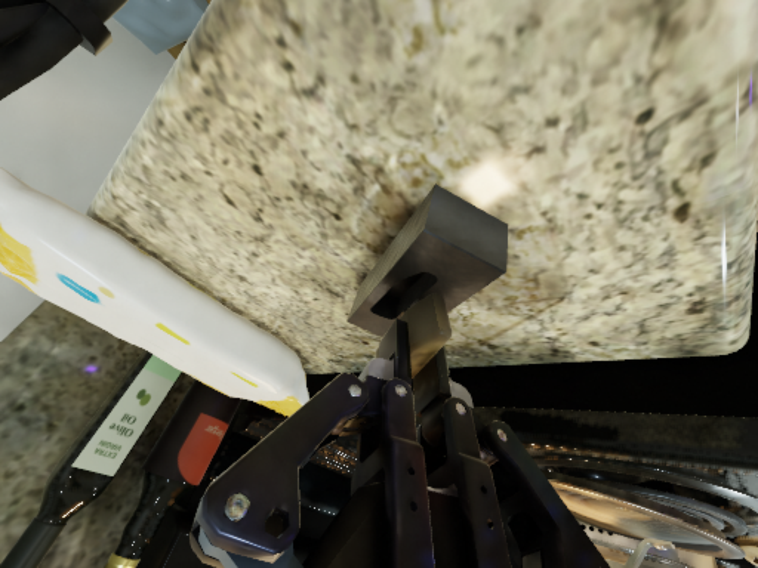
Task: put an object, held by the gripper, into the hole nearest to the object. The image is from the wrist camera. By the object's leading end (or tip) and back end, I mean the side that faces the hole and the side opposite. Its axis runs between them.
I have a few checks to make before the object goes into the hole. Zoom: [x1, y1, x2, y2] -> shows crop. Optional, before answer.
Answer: [350, 240, 500, 390]
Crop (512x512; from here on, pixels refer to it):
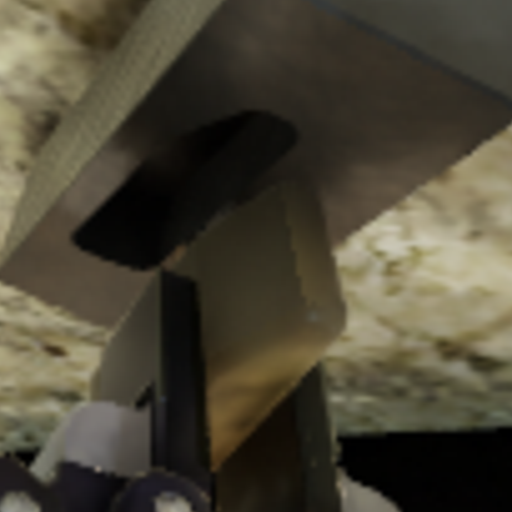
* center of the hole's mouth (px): (172, 194)
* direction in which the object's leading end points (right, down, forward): [0.02, -0.61, 0.79]
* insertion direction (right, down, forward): [0.25, -0.78, 0.57]
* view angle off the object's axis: 45.2°
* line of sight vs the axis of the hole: 56.3°
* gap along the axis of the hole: 11 mm
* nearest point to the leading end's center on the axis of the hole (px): (157, 251)
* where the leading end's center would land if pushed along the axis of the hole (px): (209, 231)
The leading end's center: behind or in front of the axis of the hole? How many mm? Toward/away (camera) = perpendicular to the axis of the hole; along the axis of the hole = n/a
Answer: 8 mm behind
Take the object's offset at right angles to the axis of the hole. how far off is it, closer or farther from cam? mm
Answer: farther, 8 mm
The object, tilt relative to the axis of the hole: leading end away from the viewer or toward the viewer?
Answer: away
